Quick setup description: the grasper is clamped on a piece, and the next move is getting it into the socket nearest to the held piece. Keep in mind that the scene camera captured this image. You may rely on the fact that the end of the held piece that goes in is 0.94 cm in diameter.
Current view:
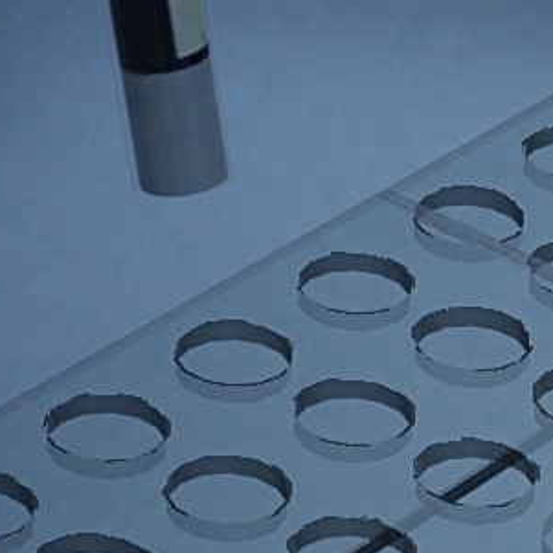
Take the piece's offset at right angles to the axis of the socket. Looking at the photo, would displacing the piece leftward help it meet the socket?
No
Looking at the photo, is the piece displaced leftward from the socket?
Yes
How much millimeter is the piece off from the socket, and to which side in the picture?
4.5 mm to the left
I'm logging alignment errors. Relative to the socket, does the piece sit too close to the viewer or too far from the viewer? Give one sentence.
It sits too far from the viewer.
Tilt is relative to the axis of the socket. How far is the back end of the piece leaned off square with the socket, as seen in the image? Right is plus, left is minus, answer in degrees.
-9°
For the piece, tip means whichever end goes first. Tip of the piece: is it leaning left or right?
Right.
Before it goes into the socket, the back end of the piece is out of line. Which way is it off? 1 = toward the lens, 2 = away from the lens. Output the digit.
2
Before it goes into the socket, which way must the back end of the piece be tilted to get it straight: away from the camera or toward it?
The back end must be tilted 9° toward the camera.
